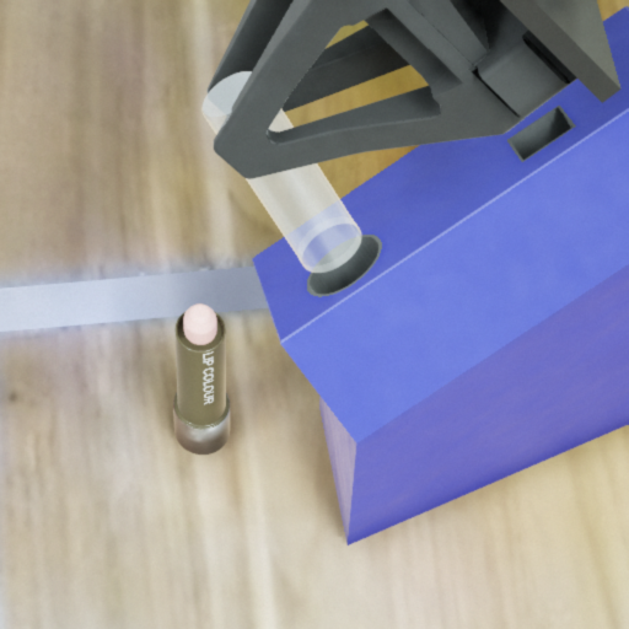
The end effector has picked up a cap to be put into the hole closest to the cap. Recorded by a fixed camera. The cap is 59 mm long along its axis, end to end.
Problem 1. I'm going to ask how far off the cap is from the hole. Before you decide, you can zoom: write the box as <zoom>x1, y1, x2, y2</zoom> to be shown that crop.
<zoom>160, 10, 520, 370</zoom>
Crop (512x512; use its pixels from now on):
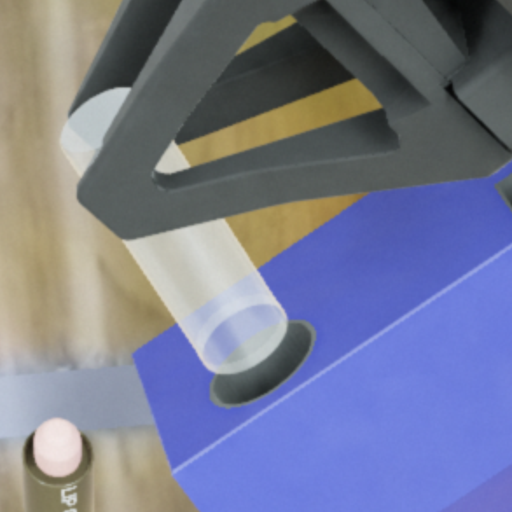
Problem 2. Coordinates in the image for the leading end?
(244,338)
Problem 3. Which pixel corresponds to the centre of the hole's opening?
(262,363)
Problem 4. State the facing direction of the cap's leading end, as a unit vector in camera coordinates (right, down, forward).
[0.46, 0.69, 0.56]
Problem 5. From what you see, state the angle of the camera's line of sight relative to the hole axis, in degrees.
65
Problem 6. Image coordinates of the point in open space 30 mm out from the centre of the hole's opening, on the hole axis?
(181,252)
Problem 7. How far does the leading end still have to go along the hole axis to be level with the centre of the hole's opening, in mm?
9.3 mm
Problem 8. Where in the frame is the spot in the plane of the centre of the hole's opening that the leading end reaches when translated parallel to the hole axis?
(269,373)
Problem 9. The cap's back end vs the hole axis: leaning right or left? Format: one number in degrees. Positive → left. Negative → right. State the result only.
-3
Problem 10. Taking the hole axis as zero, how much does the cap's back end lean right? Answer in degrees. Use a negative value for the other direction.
3
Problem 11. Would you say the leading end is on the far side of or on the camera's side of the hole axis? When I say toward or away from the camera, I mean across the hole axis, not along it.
Camera's side
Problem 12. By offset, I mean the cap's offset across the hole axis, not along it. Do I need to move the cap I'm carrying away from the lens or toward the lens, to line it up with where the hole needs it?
I need to move it away from the lens.
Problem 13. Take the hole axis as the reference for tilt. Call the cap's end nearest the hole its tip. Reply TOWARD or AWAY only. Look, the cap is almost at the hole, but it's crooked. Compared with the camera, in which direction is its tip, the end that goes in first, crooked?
AWAY
